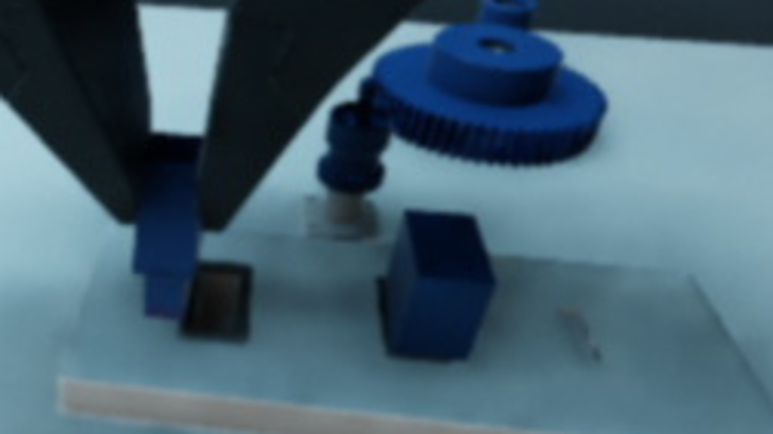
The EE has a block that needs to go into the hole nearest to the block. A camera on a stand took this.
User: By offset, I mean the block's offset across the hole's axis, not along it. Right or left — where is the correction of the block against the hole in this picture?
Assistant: Right

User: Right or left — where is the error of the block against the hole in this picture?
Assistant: Left

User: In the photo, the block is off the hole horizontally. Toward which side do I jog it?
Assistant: The right side

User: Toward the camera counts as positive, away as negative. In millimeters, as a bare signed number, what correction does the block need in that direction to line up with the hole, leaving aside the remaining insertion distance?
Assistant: -5.8

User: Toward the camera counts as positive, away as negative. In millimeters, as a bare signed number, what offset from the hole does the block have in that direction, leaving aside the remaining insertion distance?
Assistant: 5.8
